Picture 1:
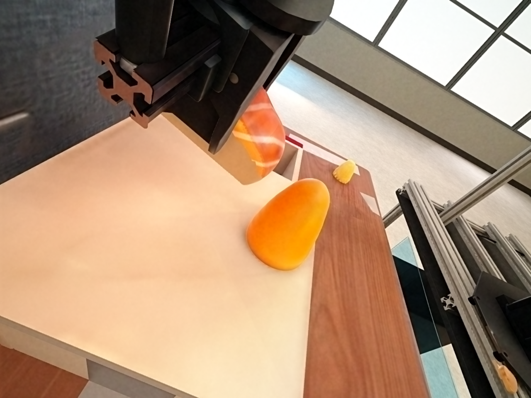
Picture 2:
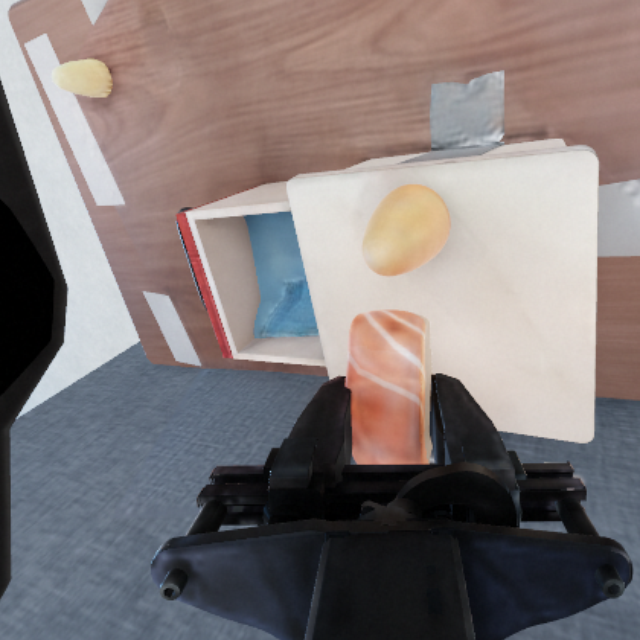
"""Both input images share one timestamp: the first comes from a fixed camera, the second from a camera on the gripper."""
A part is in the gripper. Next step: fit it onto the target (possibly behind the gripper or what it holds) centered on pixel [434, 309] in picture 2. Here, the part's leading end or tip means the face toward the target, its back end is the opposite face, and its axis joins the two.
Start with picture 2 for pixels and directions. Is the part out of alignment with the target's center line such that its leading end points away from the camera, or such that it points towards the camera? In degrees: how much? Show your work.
Leading end at (397, 374)
20 mm back along its center line: (385, 394)
If it were straight, that would be at (380, 409)
The difference has a component of 13.0 px towards the camera
At about 2.0 px/mm, that's 13.0 / 2.0 = 6.5 mm
Its back end leans asin(6.5 / 20) = 19° that way, so its leading end points away from the camera
Answer: Away, 19°

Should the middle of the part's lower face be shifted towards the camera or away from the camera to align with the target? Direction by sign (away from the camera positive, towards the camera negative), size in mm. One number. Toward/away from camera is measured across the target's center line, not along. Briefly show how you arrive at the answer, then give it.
Picture 2: leading end at (397, 374), target at (434, 309)
Picture 1: leading end at (214, 133), target at (197, 211)
Let g be the gap along the axis, d the offset away from picture 2's camera, and s the offset to the right in picture 2
s ≈ -2.1 mm
In picture 2 it looks 30.7 mm out along the axis: 0.54 g + 0.84 d + 0.01 s = 30.7
In picture 1 it looks -4.9 mm across the axis (right is positive): -0.78 d - 0.63 s = -4.9
Solving: g = 44.5 mm, d = 8.0 mm
Answer: -8.0
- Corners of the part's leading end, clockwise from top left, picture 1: (142, 101), (183, 77), (267, 155), (247, 191)
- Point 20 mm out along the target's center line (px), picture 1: (207, 185)
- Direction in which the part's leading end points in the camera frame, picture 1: [-0.63, 0.42, 0.66]
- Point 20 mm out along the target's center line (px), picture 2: (424, 330)
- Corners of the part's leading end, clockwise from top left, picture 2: (361, 310), (430, 311), (435, 441), (366, 434)
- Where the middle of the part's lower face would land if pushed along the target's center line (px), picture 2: (425, 318)
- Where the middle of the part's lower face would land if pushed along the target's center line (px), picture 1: (191, 200)

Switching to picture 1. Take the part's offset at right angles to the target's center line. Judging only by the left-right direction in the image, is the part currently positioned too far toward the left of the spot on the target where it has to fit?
Yes

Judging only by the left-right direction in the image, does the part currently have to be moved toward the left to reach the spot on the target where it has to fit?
No
